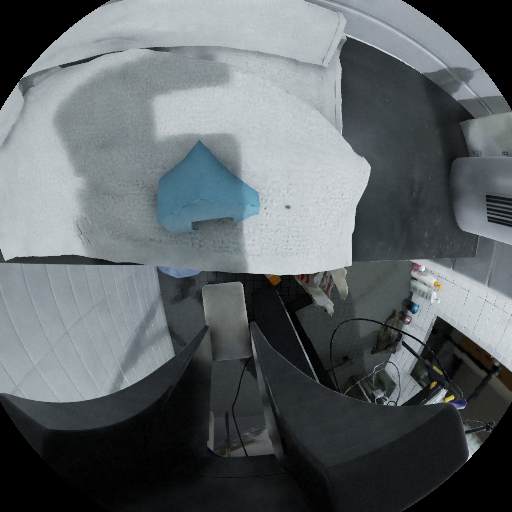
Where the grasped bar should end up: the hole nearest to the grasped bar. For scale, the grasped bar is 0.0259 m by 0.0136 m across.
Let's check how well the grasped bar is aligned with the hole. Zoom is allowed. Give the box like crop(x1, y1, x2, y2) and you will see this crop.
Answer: crop(120, 160, 370, 410)
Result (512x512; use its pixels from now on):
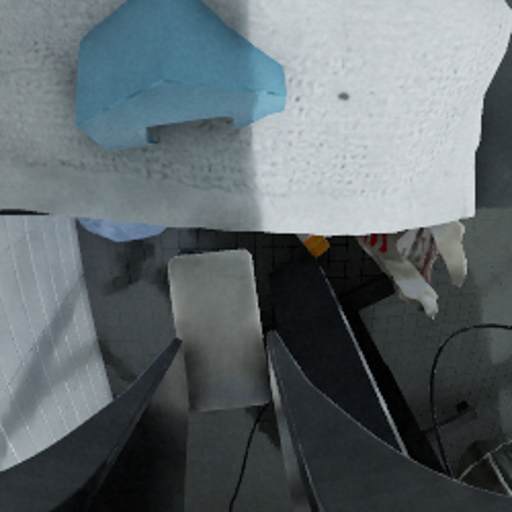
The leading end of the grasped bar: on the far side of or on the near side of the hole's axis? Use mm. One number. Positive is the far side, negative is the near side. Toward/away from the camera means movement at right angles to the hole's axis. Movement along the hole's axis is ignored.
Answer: 12
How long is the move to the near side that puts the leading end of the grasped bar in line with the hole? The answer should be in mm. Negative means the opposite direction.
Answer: 12
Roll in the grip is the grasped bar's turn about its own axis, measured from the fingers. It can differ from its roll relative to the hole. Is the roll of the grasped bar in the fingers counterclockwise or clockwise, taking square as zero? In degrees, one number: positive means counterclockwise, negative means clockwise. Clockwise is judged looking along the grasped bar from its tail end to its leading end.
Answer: -0.1
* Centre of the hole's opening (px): (187, 131)
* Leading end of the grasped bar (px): (209, 253)
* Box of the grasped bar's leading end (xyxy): [166, 246, 248, 260]
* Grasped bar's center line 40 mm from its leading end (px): (227, 381)
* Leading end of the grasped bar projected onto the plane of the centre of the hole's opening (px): (198, 143)
